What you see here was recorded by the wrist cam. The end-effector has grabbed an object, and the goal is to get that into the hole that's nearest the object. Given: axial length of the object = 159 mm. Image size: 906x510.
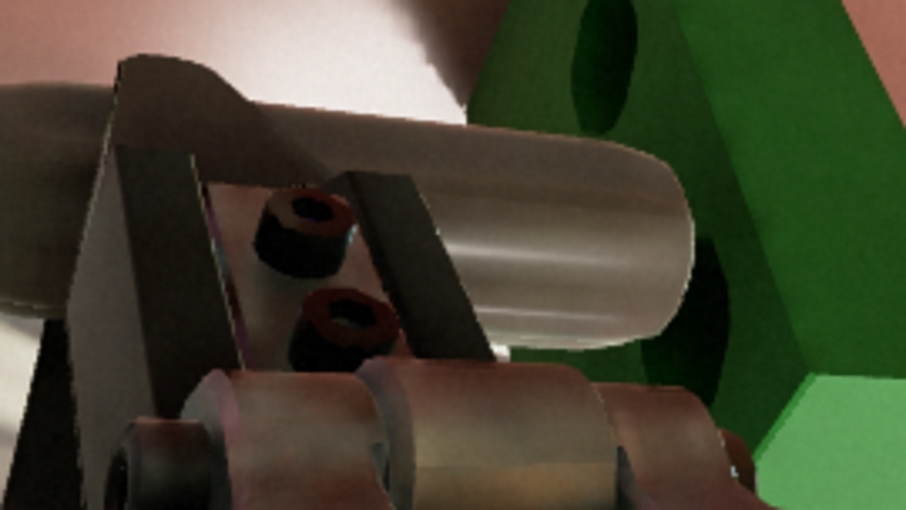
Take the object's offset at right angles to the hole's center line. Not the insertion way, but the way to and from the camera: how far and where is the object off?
10.9 mm too close to the camera

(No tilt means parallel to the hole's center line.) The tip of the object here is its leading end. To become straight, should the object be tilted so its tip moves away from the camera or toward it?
It should be tilted so its tip moves toward the camera.

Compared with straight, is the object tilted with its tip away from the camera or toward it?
It's tilted with its tip away from the camera.

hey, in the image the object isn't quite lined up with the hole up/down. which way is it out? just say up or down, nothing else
up

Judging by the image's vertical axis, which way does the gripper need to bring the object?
Down
